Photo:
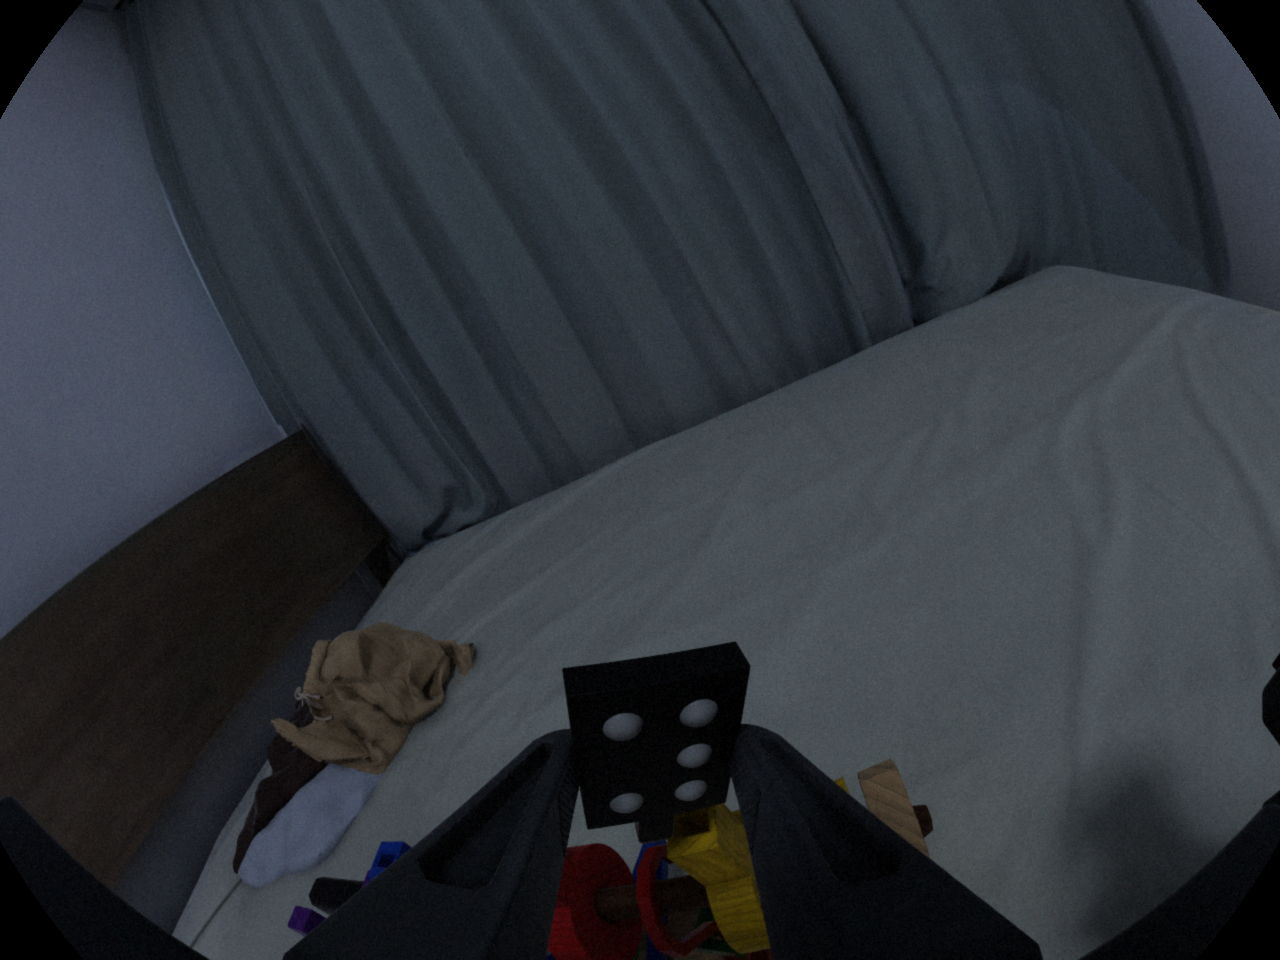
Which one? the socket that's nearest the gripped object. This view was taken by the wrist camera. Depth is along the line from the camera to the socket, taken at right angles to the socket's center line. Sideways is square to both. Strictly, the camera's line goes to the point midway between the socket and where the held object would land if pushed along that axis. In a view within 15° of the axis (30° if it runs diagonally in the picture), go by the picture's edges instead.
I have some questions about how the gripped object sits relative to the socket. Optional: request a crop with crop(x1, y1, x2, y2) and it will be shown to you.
crop(500, 720, 740, 960)
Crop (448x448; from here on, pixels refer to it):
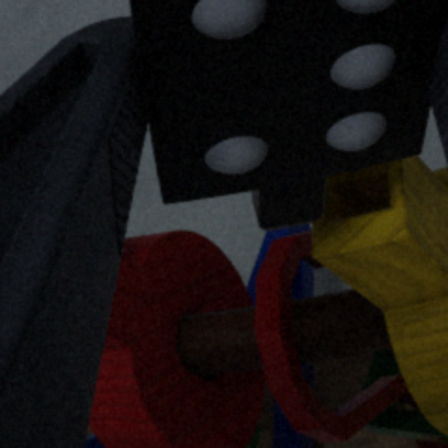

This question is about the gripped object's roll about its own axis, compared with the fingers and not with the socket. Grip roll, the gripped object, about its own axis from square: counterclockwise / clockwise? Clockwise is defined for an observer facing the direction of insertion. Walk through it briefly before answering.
Across its leading end, its midline runs from (259, 223) to (314, 212)
Square in the fingers, that would run from (259, 218) to (315, 218)
So it's rolled about 13° counterclockwise
So: counterclockwise

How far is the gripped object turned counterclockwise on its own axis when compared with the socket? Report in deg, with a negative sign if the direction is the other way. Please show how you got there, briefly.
Across its leading end, its midline runs from (259, 223) to (314, 212)
Matched to the socket, that would run from (259, 217) to (315, 218)
So it's rolled about 14° counterclockwise
So: 14

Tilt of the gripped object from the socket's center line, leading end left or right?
left

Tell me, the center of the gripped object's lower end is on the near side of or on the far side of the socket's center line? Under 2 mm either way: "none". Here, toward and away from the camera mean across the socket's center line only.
near side

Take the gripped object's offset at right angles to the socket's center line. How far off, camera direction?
5.3 mm too close to the camera.
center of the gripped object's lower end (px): (287, 218)
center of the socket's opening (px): (356, 194)
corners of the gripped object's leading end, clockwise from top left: (256, 210), (310, 200), (318, 225), (263, 236)
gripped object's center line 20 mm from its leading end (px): (289, 137)
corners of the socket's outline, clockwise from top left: (323, 181), (387, 165), (391, 206), (324, 222)
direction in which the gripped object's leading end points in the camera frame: [0.01, 0.93, 0.36]
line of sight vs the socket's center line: 36 degrees
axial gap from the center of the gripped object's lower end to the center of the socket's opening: 14.0 mm
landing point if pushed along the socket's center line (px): (333, 256)
